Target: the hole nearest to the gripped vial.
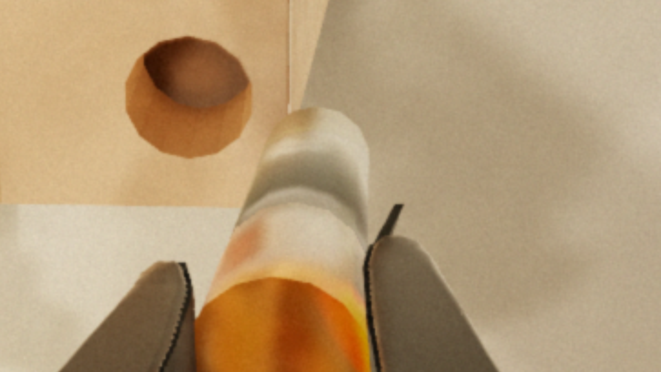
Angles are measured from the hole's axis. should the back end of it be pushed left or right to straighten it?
right
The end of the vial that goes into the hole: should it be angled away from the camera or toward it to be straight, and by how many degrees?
Toward the camera, 8°
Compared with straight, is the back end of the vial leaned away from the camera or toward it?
Toward the camera
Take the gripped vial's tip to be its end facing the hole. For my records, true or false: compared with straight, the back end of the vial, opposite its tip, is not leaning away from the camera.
True
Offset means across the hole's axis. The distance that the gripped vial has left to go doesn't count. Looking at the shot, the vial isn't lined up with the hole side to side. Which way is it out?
Right
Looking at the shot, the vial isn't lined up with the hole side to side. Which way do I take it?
Left
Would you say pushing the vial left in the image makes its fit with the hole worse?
No
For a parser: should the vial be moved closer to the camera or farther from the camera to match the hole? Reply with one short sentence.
It should be moved closer to the camera.
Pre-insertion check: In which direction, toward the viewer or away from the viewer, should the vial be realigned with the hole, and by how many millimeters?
Toward the viewer, 5 mm
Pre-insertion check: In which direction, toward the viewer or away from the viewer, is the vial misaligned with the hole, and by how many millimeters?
Away from the viewer, 5 mm
